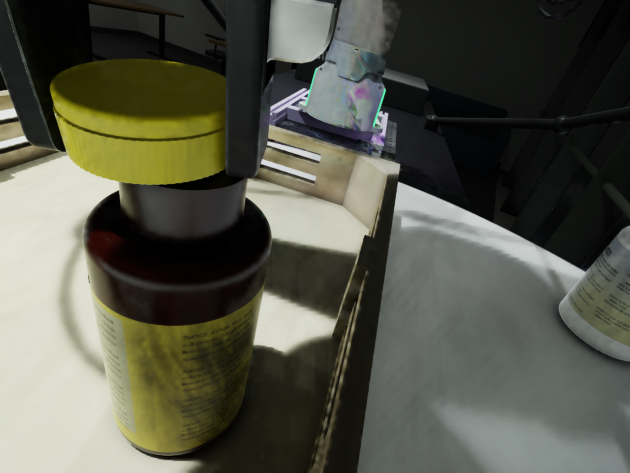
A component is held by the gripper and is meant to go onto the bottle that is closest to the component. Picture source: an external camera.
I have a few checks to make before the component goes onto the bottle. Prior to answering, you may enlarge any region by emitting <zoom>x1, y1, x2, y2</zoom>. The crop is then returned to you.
<zoom>50, 20, 340, 310</zoom>
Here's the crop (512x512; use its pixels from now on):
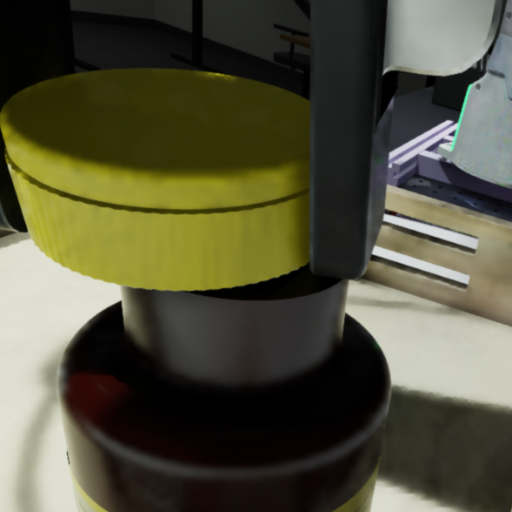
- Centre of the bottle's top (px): (240, 247)
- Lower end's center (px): (195, 216)
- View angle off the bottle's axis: 66°
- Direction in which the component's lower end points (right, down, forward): [-0.15, 0.76, 0.63]
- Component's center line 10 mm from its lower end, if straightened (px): (193, 144)
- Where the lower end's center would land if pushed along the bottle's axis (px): (195, 238)

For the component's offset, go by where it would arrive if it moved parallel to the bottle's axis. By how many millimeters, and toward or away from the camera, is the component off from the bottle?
2.3 mm away from the camera.

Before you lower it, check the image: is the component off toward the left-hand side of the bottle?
Yes

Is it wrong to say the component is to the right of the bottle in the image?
Yes

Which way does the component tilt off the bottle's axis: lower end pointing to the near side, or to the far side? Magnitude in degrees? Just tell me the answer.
Far side, 5°

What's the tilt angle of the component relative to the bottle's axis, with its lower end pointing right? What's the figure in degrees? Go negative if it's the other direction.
+5

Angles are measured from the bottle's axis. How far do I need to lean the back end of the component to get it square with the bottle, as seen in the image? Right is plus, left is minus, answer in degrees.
5°
